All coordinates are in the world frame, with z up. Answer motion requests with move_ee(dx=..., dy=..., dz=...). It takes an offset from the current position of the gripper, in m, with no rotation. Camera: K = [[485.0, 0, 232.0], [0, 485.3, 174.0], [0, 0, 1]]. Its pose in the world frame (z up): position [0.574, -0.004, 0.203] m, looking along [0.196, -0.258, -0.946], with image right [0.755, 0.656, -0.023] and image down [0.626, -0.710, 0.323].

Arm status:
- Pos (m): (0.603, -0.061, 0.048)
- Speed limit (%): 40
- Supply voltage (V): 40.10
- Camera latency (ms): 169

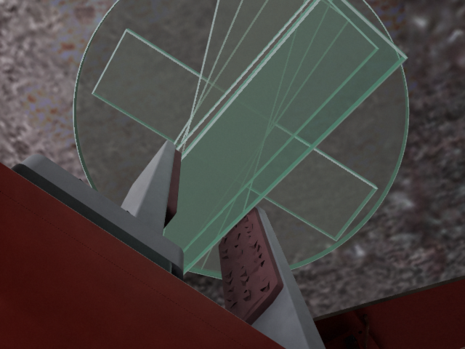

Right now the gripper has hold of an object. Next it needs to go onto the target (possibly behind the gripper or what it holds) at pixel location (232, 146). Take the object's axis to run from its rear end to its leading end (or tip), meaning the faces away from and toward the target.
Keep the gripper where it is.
move_ee(dx=0.000, dy=0.000, dz=0.000)
